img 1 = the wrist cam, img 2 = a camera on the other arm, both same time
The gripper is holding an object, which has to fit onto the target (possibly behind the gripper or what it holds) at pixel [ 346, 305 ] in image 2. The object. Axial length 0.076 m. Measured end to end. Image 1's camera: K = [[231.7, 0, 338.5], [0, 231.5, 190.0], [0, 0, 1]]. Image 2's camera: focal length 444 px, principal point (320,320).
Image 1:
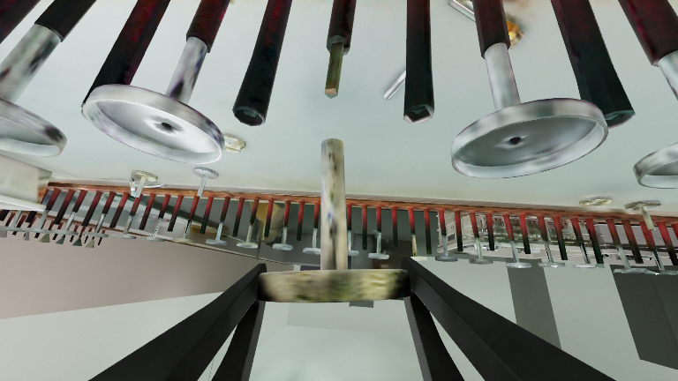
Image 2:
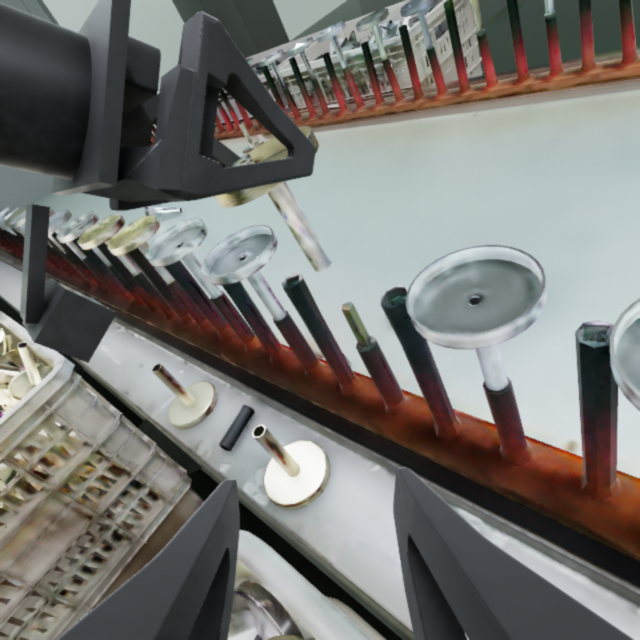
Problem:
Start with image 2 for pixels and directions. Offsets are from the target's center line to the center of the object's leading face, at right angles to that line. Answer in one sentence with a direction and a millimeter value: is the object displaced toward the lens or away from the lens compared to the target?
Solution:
It is displaced 3.1 mm away from the lens.
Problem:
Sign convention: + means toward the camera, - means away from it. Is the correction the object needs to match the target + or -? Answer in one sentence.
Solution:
The correction is +.
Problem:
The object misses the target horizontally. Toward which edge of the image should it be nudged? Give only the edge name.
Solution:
right
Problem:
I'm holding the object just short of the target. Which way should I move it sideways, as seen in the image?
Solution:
Right.
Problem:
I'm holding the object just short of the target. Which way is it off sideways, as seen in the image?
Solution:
Left.
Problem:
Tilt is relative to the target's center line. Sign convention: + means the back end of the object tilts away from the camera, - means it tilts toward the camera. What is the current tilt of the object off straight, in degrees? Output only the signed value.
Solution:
+4
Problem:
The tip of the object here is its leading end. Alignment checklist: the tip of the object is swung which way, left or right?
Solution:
right
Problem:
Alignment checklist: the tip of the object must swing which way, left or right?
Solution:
left
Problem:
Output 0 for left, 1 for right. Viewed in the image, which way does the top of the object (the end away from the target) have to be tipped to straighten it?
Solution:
1
